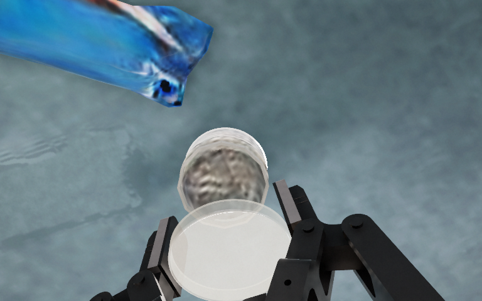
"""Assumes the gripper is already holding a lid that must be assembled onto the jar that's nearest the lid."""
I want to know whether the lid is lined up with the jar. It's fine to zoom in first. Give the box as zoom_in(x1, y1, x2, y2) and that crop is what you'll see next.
zoom_in(80, 31, 350, 301)
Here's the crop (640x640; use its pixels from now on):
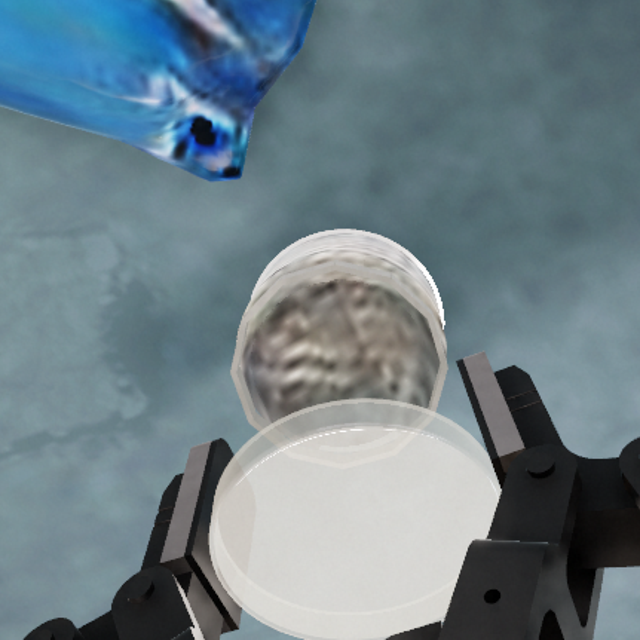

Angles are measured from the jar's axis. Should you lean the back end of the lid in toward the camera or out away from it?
toward

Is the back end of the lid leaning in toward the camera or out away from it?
away

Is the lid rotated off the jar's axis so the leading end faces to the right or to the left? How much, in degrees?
6.1 degrees left

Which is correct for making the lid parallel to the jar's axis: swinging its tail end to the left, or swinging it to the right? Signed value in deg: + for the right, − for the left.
-6.1

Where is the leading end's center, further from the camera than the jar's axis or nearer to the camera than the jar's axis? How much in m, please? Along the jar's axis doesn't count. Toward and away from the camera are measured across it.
0.0168 m further

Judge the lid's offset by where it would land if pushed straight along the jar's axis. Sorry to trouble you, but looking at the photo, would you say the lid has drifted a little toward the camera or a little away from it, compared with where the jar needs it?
away

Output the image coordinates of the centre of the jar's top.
[339, 370]

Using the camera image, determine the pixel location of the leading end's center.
[359, 515]

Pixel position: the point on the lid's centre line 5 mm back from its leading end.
[360, 534]

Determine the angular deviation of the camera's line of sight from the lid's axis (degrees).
44.3

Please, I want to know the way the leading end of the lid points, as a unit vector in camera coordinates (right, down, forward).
[-0.08, -0.48, 0.88]

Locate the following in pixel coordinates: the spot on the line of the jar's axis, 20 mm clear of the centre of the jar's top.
[334, 402]

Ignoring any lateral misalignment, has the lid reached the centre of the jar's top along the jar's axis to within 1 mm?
No

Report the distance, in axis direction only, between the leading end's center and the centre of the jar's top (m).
0.0369

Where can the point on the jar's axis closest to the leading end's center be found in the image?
[328, 436]

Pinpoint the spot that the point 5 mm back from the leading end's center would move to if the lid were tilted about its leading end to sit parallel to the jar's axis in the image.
[358, 529]

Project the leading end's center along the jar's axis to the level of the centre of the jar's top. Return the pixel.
[363, 436]
